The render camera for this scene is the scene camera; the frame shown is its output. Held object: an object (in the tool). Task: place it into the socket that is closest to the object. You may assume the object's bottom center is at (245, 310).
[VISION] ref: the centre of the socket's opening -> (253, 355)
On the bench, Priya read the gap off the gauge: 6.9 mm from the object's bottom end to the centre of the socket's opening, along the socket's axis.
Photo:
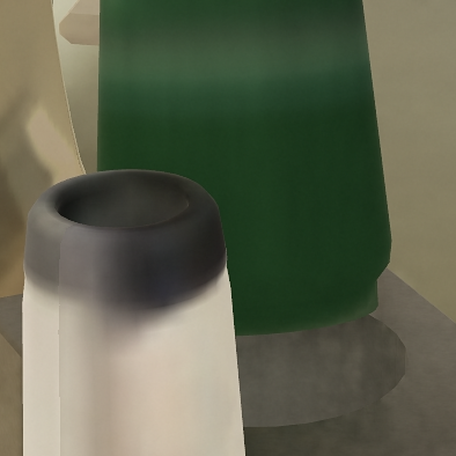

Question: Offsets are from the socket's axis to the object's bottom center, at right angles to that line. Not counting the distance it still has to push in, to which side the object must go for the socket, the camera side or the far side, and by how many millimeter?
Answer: To the camera side, 5.2 mm.
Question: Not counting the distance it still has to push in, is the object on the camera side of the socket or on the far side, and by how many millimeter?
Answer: On the far side, 5.2 mm.
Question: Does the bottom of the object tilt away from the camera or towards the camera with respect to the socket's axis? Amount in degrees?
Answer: Towards, 14.6°
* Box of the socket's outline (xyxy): [101, 291, 406, 426]
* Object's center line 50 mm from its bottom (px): (232, 41)
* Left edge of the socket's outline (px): (101, 355)
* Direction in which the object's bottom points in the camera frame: [0.06, 0.99, 0.16]
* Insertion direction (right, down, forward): [0.03, 0.91, 0.41]
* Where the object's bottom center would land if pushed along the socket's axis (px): (245, 343)
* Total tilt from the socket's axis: 14.9°
